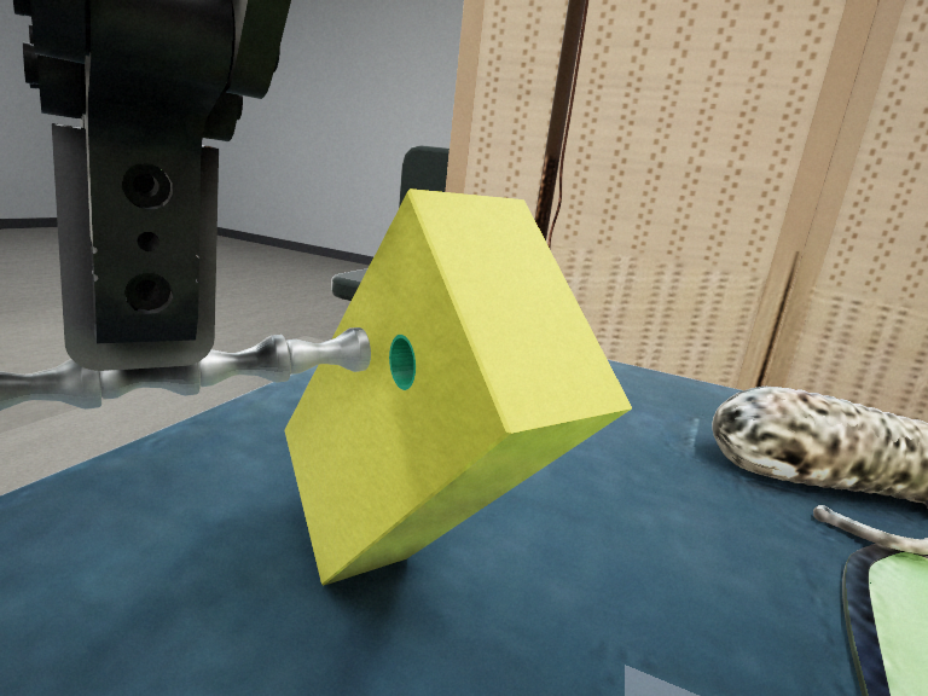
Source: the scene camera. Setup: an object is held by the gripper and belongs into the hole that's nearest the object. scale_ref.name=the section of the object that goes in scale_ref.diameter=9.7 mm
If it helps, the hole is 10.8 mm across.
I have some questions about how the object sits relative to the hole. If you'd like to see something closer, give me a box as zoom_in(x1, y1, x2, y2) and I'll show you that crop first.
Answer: zoom_in(180, 220, 500, 540)
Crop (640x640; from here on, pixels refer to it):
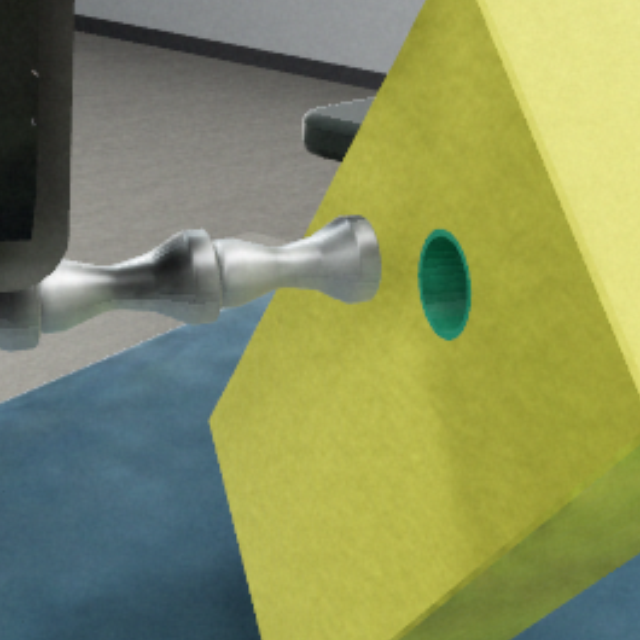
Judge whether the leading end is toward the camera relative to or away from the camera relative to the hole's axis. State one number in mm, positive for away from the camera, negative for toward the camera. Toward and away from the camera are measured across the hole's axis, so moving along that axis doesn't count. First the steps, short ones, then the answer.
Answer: Leading end at (365, 257), hole at (443, 284)
Gap along the axis ≈ 6.7 mm
Pushed straight in, it lands at (419, 253)
Its miss has a component of 21.6 px away from the camera
Scale that way ≈ 4.05 px/mm
Offset = 21.6 / 4.05 = 5.3 mm
Final answer: 5.3
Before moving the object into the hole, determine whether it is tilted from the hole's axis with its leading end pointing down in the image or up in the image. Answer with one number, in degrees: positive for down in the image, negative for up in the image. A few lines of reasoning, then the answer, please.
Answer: Leading end at (365, 257)
30 mm back along its center line: (78, 289)
If it were straight, that would be at (78, 281)
The difference has a component of 7.7 px down in the image
At about 10.29 px/mm, that's 7.7 / 10.29 = 0.7 mm
Its back end leans asin(0.7 / 30) = 1° that way, so its leading end points up in the image
Final answer: -1
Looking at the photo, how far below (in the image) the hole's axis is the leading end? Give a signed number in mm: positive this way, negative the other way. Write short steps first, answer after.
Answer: Leading end at (365, 257), hole at (443, 284)
Gap along the axis ≈ 6.7 mm
Pushed straight in, it lands at (419, 253)
Its miss has a component of 33.2 px up in the image
Scale that way ≈ 8.83 px/mm
Offset = 33.2 / 8.83 = 3.8 mm
Final answer: -3.8
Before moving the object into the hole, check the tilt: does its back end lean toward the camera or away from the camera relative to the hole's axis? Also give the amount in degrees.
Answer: 1 degree away
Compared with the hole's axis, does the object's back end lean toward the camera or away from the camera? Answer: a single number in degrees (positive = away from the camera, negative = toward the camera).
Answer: 1
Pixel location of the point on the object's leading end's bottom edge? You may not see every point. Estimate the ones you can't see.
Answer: (370, 301)
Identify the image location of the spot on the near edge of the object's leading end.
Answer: (383, 255)
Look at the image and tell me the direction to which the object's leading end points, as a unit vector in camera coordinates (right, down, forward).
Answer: [0.83, -0.10, 0.55]
